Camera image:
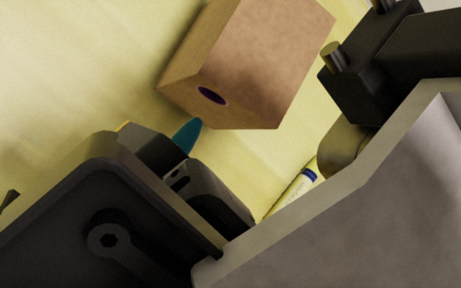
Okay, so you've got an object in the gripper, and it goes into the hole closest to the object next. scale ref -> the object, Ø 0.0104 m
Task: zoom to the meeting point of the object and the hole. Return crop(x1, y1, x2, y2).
crop(150, 60, 250, 160)
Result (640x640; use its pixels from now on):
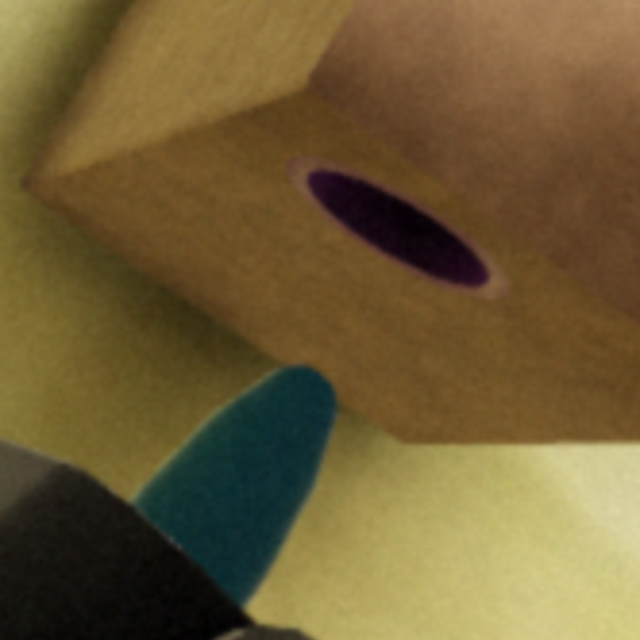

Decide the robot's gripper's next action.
Swing the object's back end 5.4° right and 11.5° to the far side, pivoting on its leading end. Then guide it straight in.

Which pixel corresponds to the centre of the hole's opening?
[397, 229]

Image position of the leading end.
[314, 380]

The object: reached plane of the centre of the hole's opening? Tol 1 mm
No

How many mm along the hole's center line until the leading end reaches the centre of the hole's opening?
11.8 mm

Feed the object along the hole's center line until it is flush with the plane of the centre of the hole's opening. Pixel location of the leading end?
[402, 232]

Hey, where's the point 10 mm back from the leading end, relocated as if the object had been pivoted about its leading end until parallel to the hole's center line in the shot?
[238, 510]

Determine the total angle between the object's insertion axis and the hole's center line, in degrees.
12.7°
